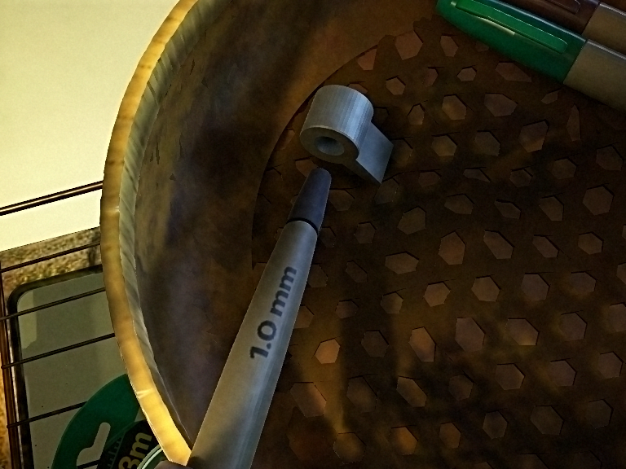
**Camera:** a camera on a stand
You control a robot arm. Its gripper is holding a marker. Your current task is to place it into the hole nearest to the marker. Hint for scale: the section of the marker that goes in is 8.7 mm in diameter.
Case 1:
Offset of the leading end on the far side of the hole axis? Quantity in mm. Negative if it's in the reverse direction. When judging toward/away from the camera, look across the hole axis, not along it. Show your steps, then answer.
Leading end at (320, 176), hole at (329, 146)
Gap along the axis ≈ 12.4 mm
Pushed straight in, it lands at (332, 143)
Its miss has a component of 3.9 px nearer to the camera
Scale that way ≈ 1.66 px/mm
Offset = 3.9 / 1.66 = 2.3 mm
Answer: -2.3
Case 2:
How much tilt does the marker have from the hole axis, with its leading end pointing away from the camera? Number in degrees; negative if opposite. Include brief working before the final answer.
If it were straight, the marker would be seen about 62° from end-on
It's seen about 41° from end-on
Its tail end leans 62 - 41 = 21° nearer to the camera, so its leading end points further from the camera
Answer: 21
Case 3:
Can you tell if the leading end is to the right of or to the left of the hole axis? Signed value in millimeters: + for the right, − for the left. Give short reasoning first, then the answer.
Leading end at (320, 176), hole at (329, 146)
Gap along the axis ≈ 12.4 mm
Pushed straight in, it lands at (332, 143)
Its miss has a component of 2.3 px to the right
Scale that way ≈ 3.22 px/mm
Offset = 2.3 / 3.22 = 0.7 mm
Answer: 0.7
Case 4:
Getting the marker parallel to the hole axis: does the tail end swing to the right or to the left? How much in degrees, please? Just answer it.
1° left
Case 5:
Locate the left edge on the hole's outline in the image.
(313, 140)
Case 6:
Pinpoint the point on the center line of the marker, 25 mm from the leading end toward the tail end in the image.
(300, 232)
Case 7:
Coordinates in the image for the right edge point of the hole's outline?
(344, 151)
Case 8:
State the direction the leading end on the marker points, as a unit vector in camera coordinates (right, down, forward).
[0.22, -0.68, 0.70]
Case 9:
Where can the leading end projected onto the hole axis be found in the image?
(316, 179)
